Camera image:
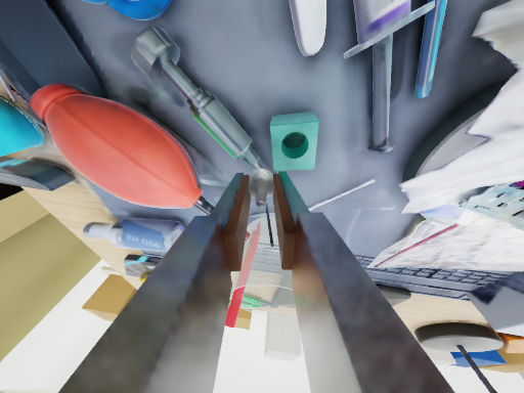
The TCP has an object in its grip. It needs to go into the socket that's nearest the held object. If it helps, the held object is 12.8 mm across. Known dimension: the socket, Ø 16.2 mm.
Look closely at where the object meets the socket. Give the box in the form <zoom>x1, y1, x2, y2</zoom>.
<zoom>210, 90, 390, 270</zoom>
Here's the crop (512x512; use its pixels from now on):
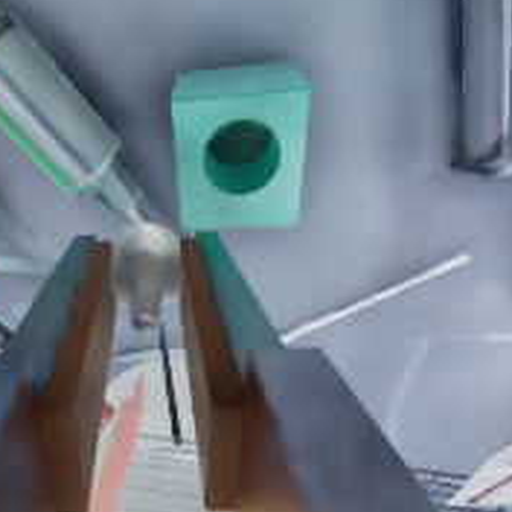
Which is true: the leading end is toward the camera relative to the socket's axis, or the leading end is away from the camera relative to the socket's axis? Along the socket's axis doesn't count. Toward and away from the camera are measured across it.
Away
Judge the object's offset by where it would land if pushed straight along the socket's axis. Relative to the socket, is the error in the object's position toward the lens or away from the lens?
Away from the lens
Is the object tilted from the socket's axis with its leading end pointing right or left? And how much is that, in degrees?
Left, 5.7°
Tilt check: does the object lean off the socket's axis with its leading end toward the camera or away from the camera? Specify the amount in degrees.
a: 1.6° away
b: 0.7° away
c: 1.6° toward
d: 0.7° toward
c
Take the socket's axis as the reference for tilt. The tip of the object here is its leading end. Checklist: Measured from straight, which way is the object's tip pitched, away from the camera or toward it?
The tip is pitched 1.6° toward the camera.
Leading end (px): (146,252)
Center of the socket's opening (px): (241,159)
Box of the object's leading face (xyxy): [112, 222, 180, 279]
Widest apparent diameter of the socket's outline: 81 px
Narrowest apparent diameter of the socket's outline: 73 px
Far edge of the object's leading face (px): (147,280)
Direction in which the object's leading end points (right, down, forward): [0.02, -0.64, 0.77]
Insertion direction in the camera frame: [0.12, -0.62, 0.78]
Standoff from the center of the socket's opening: 0.023 m
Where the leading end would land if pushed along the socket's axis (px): (158,200)
